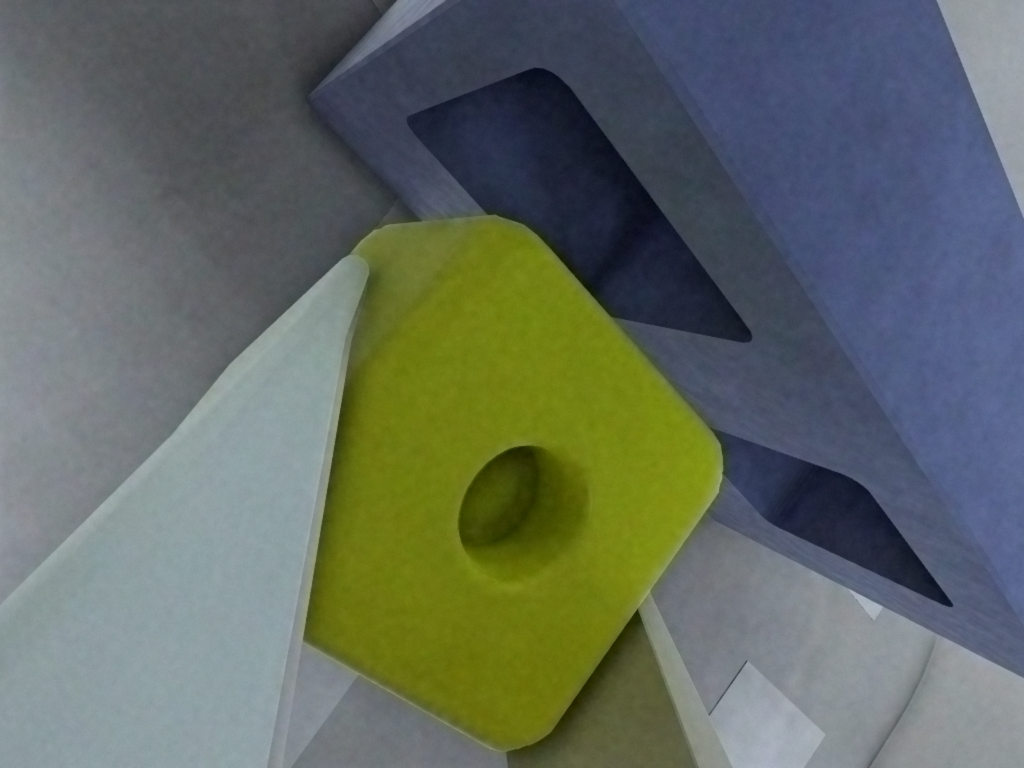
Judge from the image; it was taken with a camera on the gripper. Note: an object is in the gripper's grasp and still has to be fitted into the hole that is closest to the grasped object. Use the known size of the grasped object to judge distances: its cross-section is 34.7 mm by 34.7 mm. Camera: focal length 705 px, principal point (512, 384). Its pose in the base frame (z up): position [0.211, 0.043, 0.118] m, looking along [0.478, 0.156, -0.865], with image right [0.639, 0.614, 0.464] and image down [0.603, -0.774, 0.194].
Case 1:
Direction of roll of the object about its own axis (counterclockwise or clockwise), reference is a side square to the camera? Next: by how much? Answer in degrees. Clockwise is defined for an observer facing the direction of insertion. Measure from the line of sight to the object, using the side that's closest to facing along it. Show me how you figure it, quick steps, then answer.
Across its leading end, its midline runs from (435, 210) to (638, 422)
Square to the camera, that would run from (420, 226) to (674, 428)
So it's rolled about 27° clockwise
=> 27 deg clockwise

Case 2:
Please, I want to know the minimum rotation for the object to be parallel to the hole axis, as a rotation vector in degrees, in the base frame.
[1, 0, 0]

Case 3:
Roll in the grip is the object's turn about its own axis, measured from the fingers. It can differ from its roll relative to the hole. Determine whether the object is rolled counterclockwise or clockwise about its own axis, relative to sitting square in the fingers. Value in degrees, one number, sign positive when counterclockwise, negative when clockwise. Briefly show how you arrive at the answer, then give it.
Across its leading end, its midline runs from (435, 210) to (638, 422)
Square in the fingers, that would run from (435, 210) to (638, 422)
So it's rolled about 0°
=> 0

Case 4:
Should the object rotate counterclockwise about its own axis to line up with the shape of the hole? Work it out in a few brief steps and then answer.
Across its leading end, its midline runs from (435, 210) to (638, 422)
Matched to the hole, that would run from (437, 210) to (636, 421)
So it's rolled about 2° counterclockwise
=> No

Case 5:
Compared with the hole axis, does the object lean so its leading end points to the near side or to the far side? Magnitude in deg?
1 deg to the far side

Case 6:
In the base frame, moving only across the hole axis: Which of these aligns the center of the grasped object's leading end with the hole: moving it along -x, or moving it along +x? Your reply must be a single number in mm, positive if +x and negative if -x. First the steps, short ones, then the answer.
Move right ≈ -5.6 mm, along [0.90, 0.00, 0.44]
Move to the far side ≈ 4.2 mm, along [0.44, 0.00, -0.90]
x: -5.6 × 0.9 + 4.2 × 0.44 = -3.2 mm
=> -3.2

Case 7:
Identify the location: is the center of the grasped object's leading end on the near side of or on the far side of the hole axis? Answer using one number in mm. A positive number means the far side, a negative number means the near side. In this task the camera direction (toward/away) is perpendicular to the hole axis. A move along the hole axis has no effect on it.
-4.2

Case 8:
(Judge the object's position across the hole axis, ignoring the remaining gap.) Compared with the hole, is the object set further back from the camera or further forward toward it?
Further forward

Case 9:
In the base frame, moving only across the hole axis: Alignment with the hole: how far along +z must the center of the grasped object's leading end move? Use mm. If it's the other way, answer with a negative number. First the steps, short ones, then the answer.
Move right ≈ -5.6 mm, along [0.90, 0.00, 0.44]
Move to the far side ≈ 4.2 mm, along [0.44, 0.00, -0.90]
z: -5.6 × 0.44 + 4.2 × -0.9 = -6.2 mm
=> -6.2

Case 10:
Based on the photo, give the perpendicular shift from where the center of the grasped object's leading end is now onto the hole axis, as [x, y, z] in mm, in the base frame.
[-3.2, 0.0, -6.2]

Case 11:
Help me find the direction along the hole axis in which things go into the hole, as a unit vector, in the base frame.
[0.00, 1.00, 0.00]

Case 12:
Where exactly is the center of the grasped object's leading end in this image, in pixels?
(547, 327)

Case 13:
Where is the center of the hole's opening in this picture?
(565, 222)

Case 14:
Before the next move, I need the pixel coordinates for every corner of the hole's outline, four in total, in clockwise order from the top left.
(400, 118), (550, 61), (762, 346), (573, 309)

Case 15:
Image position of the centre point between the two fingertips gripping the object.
(431, 427)

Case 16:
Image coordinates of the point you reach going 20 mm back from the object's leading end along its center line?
(427, 479)

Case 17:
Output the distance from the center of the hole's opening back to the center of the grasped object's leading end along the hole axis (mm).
11.8

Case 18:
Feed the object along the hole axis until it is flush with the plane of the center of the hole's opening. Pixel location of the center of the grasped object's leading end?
(614, 244)
